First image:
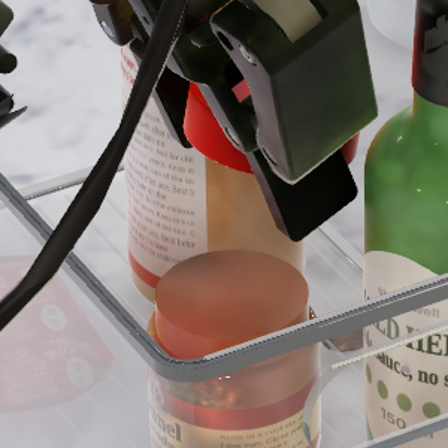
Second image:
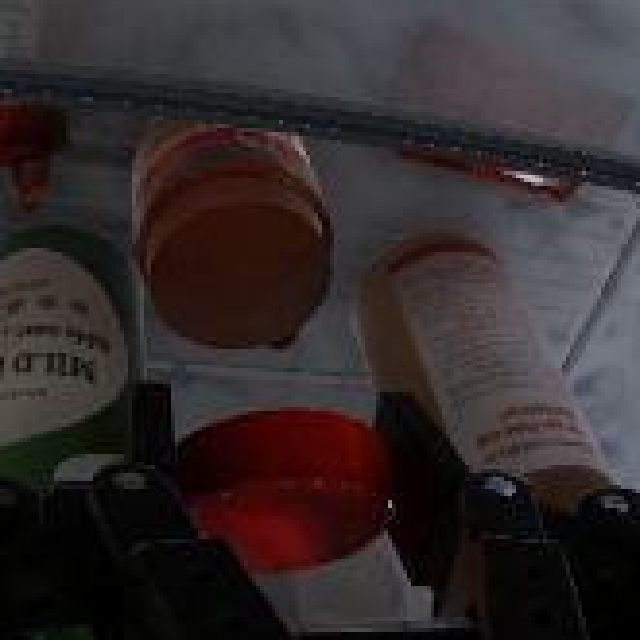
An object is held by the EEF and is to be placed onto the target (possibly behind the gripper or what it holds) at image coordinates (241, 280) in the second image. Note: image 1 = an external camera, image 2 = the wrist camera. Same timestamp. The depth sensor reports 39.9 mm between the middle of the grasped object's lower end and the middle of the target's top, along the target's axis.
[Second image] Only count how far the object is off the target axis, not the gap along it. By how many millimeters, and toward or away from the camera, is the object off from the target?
16 mm away from the camera.
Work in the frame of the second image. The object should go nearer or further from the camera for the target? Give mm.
Nearer, 16 mm.
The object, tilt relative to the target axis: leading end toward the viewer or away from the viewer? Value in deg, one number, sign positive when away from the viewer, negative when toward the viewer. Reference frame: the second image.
-11
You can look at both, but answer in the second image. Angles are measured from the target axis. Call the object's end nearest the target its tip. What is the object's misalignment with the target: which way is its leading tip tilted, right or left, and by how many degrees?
Right, 3 degrees
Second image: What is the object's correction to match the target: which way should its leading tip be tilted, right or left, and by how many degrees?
Left, 3 degrees
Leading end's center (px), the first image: (270, 138)
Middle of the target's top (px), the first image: (231, 293)
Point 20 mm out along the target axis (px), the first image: (229, 229)
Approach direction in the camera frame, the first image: [0.00, 0.81, 0.58]
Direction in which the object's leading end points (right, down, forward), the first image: [-0.15, 0.86, 0.48]
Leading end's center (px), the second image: (272, 471)
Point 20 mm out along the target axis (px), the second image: (253, 342)
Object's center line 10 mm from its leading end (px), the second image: (277, 518)
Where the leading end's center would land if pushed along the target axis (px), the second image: (248, 335)
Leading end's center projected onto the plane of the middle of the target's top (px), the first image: (273, 267)
